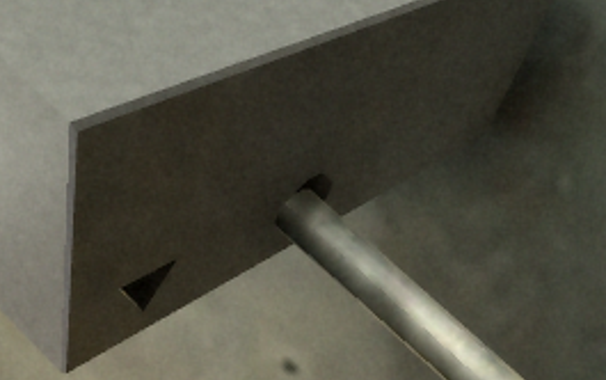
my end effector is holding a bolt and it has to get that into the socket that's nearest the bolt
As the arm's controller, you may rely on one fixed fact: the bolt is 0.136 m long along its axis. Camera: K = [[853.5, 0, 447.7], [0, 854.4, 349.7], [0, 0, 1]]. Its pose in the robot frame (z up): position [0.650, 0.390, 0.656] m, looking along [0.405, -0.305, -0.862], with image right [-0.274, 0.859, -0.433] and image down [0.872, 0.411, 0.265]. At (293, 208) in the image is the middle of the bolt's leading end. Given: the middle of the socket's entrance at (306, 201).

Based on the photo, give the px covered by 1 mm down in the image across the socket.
8.4
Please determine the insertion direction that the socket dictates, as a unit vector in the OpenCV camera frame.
[-0.73, -0.66, 0.16]
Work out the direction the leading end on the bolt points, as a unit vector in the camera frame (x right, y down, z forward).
[-0.74, -0.66, 0.14]
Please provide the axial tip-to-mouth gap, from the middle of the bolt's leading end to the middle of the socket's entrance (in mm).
1 mm
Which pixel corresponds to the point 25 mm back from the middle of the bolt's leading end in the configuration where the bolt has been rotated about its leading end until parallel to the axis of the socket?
(455, 356)
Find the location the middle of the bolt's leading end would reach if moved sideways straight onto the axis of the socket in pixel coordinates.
(314, 208)
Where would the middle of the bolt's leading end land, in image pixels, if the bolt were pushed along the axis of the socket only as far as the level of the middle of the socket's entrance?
(285, 201)
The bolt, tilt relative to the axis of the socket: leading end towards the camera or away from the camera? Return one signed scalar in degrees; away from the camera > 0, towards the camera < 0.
-1
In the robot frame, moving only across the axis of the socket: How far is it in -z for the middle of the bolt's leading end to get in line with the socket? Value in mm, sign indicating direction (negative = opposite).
5
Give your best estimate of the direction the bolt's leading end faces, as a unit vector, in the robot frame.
[-0.32, -0.95, 0.02]
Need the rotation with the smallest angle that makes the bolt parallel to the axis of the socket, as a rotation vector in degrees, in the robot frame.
[1, 0, 0]
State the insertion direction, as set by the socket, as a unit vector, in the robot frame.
[-0.31, -0.95, 0.00]
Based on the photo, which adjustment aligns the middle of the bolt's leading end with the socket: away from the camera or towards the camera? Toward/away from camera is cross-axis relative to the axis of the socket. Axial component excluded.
Away
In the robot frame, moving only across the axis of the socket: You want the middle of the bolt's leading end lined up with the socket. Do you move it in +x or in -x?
+x
